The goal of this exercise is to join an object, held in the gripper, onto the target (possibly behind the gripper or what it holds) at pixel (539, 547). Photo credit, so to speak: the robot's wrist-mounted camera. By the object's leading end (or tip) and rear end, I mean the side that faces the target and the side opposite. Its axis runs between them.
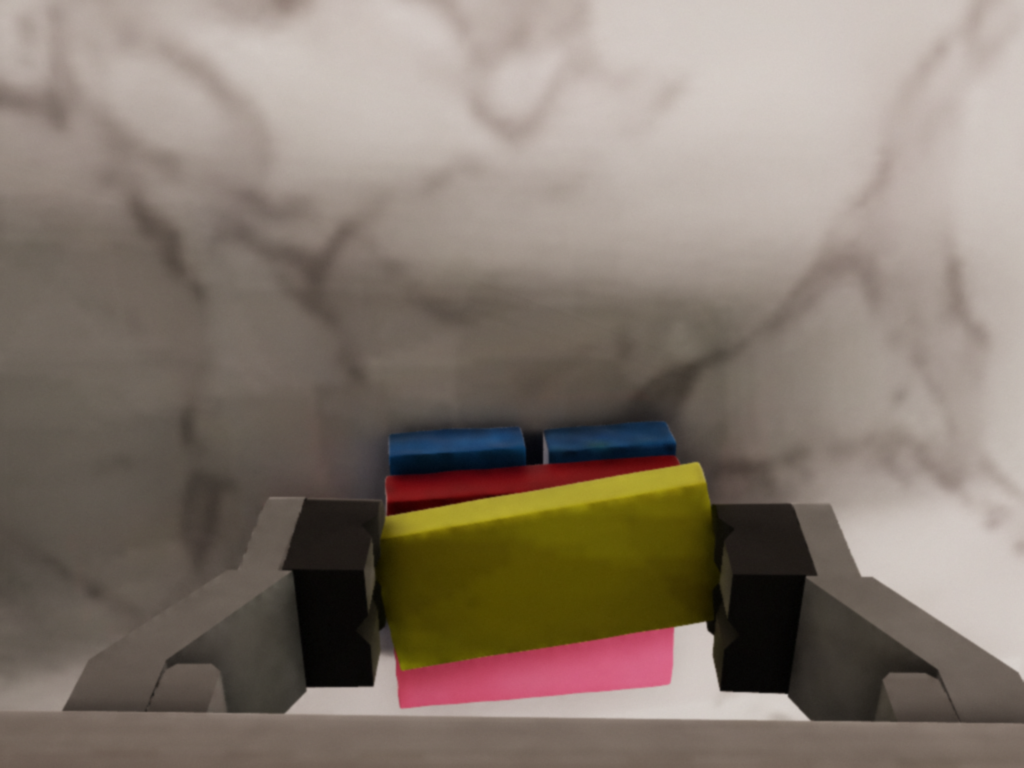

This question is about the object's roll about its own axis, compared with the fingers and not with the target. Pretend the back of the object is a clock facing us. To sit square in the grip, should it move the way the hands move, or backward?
It should move the way the hands move, 11°.
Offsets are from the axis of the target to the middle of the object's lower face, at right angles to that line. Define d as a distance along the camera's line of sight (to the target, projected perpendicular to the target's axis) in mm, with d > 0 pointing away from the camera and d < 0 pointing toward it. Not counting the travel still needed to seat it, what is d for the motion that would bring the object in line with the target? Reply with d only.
7
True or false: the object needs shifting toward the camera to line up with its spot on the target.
False
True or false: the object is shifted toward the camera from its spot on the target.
True
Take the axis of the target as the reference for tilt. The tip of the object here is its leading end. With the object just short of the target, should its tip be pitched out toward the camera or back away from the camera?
Out toward the camera
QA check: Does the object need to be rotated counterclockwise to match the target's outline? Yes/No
No
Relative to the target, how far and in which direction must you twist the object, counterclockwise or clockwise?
Twist it 10° clockwise.
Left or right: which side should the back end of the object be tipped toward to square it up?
Right
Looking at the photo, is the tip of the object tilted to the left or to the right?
To the right.
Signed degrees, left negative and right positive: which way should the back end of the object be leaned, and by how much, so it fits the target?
+6°
